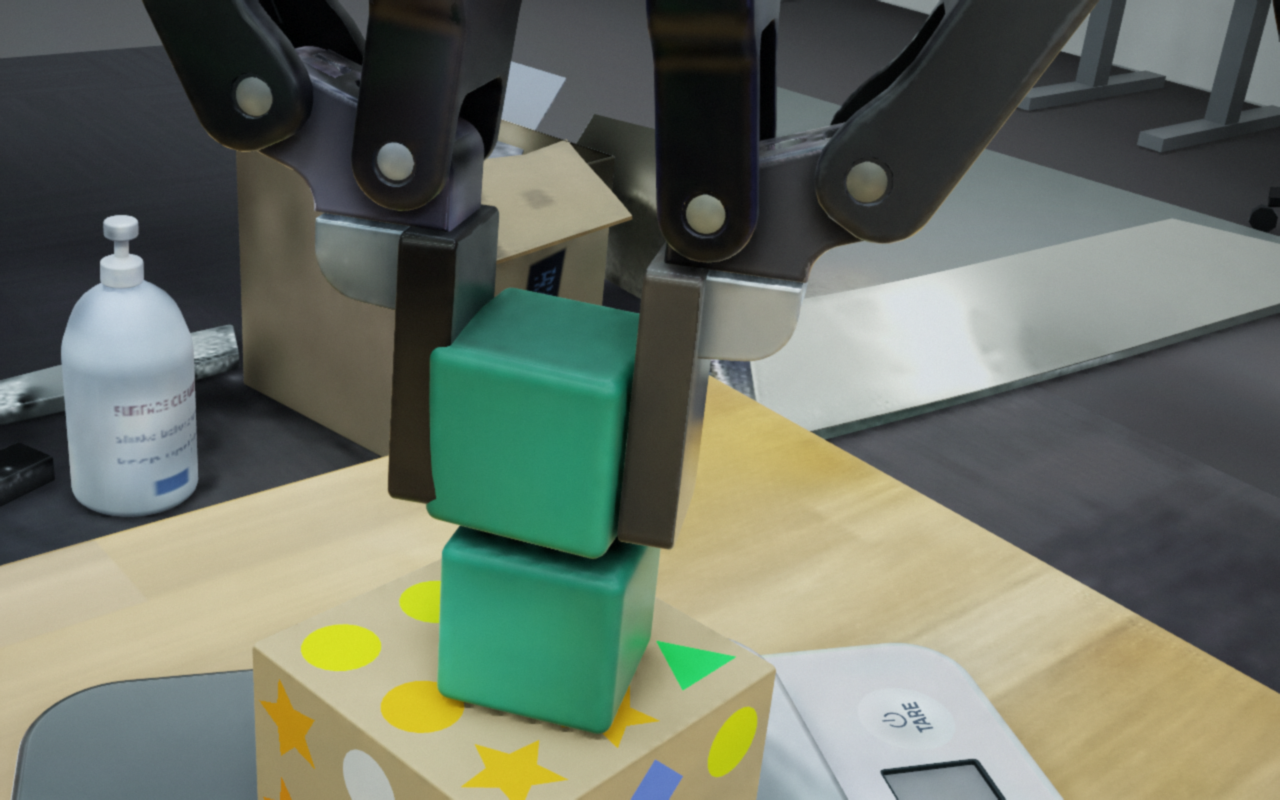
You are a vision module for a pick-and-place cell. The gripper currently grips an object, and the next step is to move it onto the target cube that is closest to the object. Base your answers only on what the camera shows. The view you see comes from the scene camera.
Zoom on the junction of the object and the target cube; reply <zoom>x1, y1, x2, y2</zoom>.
<zoom>310, 230, 710, 630</zoom>
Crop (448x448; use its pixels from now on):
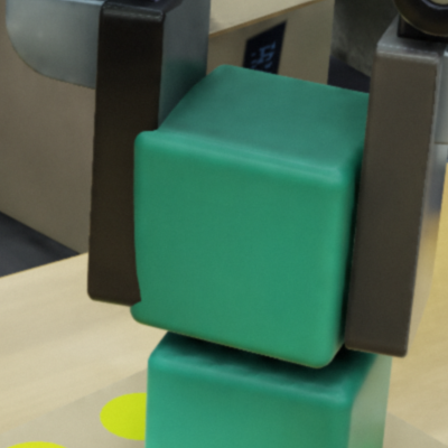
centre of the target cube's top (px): (277, 324)
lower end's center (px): (263, 302)
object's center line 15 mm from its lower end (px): (271, 194)
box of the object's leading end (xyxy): [124, 237, 392, 377]
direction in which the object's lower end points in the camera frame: [-0.09, 0.90, 0.43]
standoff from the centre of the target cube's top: 2.9 mm
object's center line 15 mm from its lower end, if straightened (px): (271, 194)
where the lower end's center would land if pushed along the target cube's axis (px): (262, 322)
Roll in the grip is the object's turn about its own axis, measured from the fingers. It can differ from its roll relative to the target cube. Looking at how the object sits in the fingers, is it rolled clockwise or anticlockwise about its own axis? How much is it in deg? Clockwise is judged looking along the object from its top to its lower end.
clockwise, 7°
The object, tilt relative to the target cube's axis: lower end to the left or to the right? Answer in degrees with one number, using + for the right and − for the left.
0
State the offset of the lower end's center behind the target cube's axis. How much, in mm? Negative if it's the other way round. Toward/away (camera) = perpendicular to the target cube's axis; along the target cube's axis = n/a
0.2
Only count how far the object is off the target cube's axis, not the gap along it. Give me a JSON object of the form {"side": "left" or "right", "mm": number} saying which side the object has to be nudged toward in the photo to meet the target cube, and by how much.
{"side": "right", "mm": 1.9}
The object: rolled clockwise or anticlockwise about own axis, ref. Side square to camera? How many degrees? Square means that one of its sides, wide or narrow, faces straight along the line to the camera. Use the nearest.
clockwise, 20°
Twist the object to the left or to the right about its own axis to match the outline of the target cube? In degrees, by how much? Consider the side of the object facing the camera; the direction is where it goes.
right, 4°
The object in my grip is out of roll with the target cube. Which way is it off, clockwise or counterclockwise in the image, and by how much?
Clockwise, by 4°.
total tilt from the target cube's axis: 0°
